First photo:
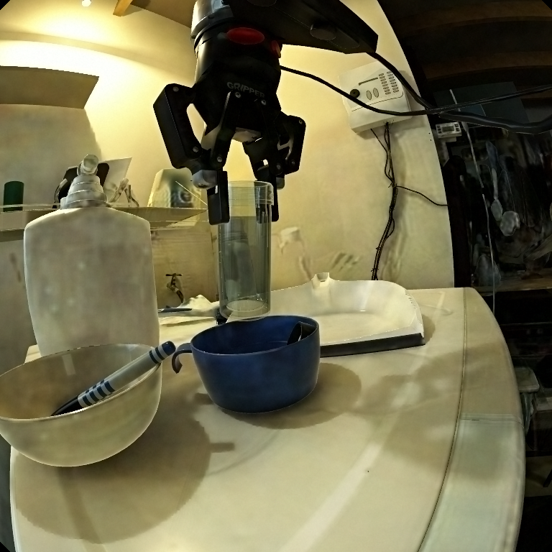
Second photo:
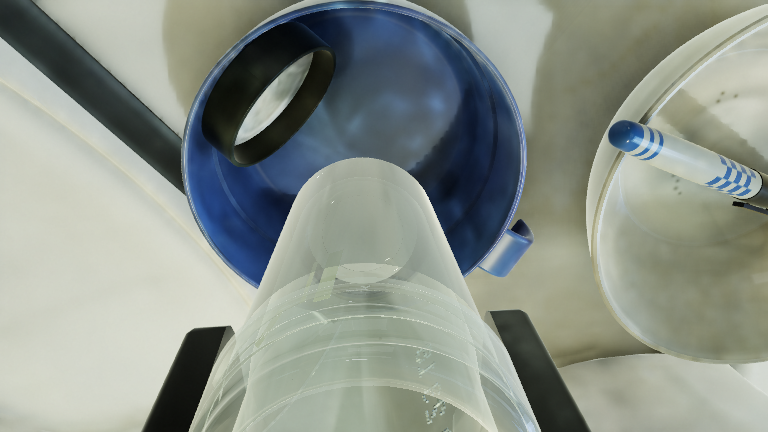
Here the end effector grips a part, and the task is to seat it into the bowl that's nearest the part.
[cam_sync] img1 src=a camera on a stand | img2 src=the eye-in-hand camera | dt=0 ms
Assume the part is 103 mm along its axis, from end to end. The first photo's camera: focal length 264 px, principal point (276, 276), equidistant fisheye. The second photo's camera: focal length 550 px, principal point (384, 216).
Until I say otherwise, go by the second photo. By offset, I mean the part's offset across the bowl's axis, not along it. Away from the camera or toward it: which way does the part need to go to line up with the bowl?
toward
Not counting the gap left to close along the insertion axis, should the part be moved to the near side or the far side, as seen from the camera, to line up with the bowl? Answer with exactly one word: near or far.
near
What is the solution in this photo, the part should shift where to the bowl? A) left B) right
A
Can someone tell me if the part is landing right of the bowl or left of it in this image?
It's landing right of it.
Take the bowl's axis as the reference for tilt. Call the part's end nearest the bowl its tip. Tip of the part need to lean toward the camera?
Yes
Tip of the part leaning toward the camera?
No
